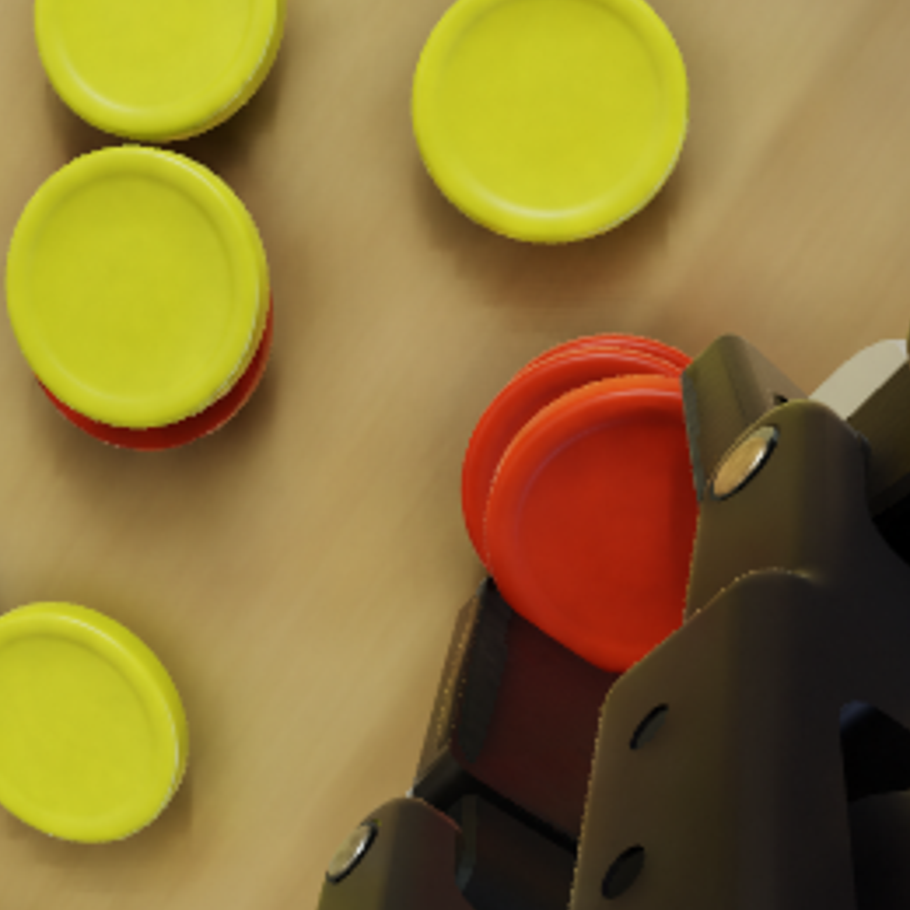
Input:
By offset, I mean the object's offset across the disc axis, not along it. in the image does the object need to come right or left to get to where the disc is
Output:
left
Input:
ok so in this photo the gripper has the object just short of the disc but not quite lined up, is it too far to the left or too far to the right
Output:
too far to the right
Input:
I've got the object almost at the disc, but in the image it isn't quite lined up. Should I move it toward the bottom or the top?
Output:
top
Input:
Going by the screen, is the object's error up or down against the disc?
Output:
The error is down on the screen.
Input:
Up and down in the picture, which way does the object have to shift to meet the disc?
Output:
Up
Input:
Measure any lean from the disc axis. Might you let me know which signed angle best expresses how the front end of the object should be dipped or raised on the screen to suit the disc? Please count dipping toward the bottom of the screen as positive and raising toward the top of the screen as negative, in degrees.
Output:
+11°
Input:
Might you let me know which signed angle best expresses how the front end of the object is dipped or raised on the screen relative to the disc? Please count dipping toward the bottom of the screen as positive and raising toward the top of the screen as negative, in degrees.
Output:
-11°
